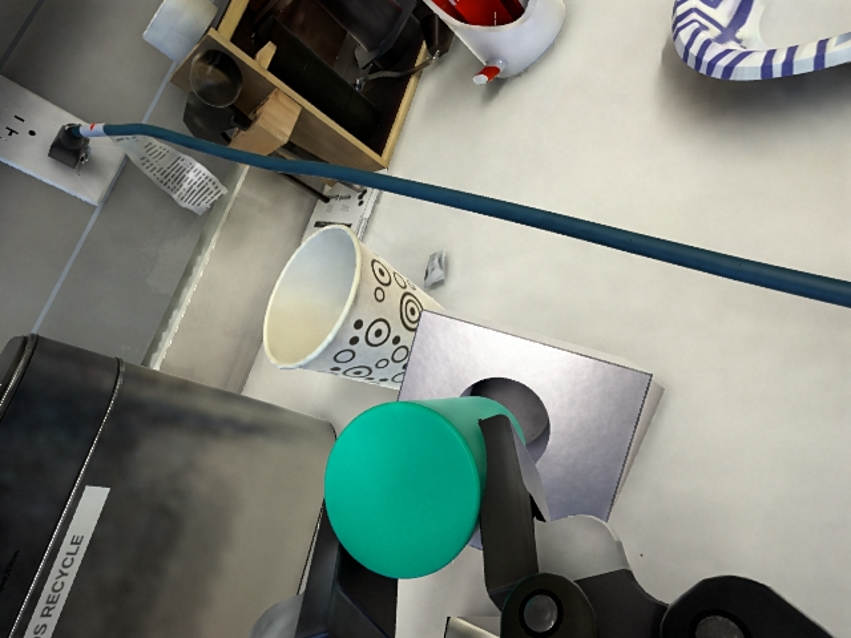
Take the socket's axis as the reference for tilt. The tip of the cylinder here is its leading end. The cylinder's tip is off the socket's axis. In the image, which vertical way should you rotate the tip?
Up
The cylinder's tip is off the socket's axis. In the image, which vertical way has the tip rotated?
Down
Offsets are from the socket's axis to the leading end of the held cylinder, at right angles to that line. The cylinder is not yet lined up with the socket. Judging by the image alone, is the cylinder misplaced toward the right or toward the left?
Toward the left
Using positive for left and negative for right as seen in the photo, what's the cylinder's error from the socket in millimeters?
+5.1 mm
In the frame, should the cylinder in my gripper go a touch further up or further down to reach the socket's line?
up
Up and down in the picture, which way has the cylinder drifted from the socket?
Down
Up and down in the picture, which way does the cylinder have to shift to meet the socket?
Up
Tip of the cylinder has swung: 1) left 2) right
2
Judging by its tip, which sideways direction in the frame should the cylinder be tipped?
Left
